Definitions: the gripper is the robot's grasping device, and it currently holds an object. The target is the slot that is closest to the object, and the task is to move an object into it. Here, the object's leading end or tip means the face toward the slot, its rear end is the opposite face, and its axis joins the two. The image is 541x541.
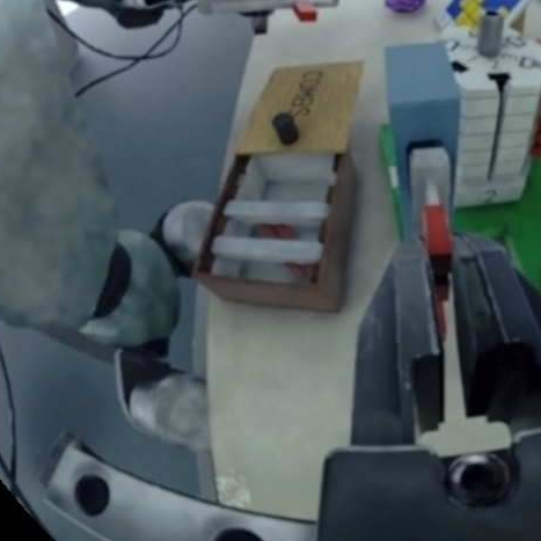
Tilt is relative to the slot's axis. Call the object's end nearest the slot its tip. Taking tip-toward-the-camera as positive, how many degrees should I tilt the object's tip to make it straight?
14 degrees
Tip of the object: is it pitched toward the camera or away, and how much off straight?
Away, 14°
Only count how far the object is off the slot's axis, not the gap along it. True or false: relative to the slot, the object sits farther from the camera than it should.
False
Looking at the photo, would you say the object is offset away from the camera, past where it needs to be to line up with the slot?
No
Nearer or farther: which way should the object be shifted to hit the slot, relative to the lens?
Farther
